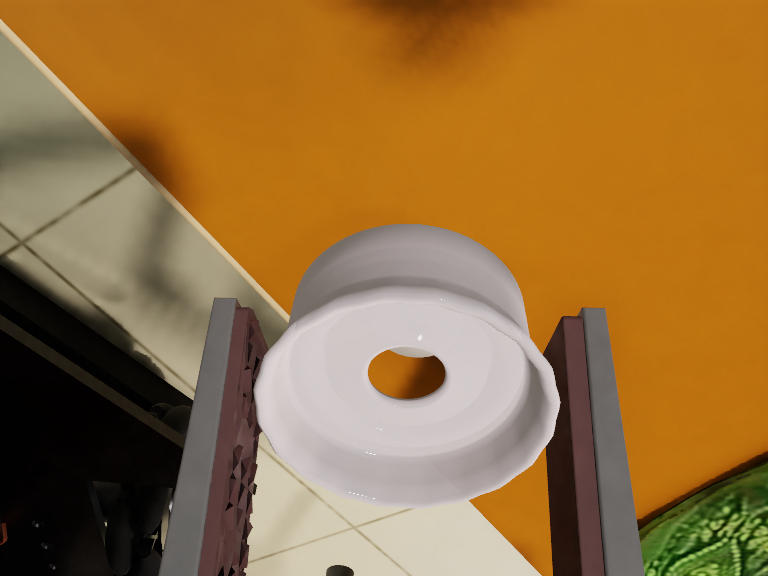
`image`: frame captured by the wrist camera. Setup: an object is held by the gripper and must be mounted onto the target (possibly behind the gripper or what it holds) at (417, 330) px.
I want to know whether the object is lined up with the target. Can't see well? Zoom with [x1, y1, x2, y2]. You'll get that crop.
[170, 160, 550, 540]
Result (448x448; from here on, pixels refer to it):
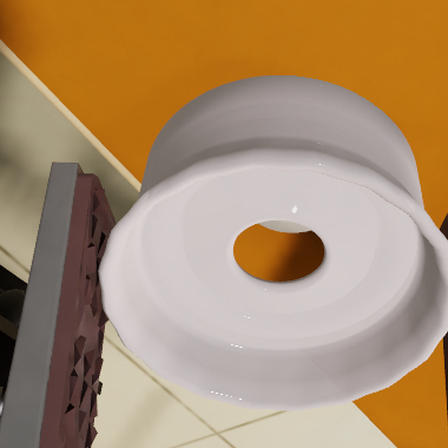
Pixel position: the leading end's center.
(280, 190)
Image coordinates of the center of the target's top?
(291, 201)
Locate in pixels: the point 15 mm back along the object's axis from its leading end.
(278, 258)
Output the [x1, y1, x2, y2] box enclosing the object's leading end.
[145, 73, 418, 286]
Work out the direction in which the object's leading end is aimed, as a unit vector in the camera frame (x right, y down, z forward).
[0.05, -0.59, 0.80]
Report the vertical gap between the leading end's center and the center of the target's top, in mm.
1.3
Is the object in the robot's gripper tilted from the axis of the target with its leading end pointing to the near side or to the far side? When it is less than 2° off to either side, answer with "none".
Far side
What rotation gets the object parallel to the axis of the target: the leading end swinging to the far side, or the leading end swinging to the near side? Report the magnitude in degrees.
3.2° to the near side
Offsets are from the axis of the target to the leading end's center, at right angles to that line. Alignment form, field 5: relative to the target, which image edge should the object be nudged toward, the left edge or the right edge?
Right edge
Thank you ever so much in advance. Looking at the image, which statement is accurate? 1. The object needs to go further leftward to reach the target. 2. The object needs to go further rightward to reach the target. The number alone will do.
2
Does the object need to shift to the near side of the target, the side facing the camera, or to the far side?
far
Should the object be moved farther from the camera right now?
Yes
